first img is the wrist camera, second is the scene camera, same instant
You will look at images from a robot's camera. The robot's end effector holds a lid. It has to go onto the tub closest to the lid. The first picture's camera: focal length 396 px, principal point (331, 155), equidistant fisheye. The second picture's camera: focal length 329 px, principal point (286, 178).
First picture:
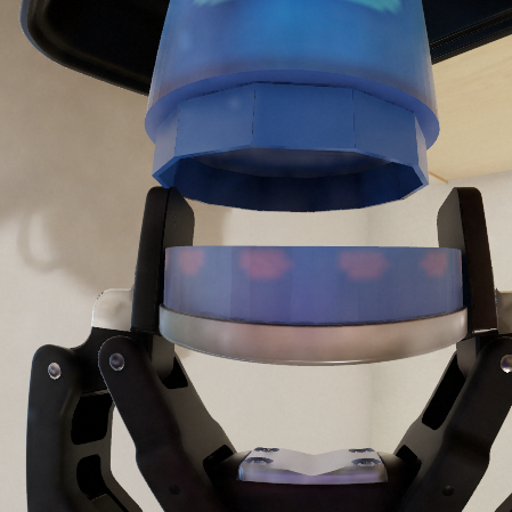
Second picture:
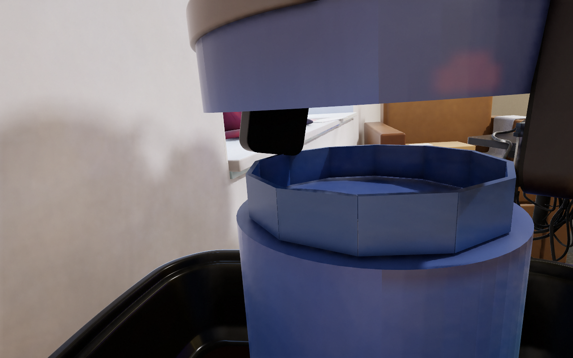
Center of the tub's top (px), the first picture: (291, 191)
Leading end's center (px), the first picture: (313, 257)
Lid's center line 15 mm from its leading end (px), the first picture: (313, 315)
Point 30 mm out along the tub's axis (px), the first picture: (290, 315)
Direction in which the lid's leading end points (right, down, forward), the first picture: [0.00, -0.95, 0.30]
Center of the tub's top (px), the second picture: (369, 160)
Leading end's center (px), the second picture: (365, 101)
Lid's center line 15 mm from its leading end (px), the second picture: (364, 32)
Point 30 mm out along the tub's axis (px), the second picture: (368, 41)
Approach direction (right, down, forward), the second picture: [0.06, 0.97, 0.23]
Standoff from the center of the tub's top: 15.6 mm
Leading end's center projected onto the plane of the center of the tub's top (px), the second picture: (365, 167)
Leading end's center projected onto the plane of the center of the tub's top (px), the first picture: (313, 197)
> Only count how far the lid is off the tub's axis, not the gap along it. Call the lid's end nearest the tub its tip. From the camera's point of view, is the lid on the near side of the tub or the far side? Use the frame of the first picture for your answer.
The far side.
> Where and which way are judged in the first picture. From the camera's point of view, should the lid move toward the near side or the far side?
Toward the near side.
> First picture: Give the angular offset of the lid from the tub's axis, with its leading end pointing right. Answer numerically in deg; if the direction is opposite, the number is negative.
+1
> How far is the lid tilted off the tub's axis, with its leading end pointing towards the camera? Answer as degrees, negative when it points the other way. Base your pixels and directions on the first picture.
0
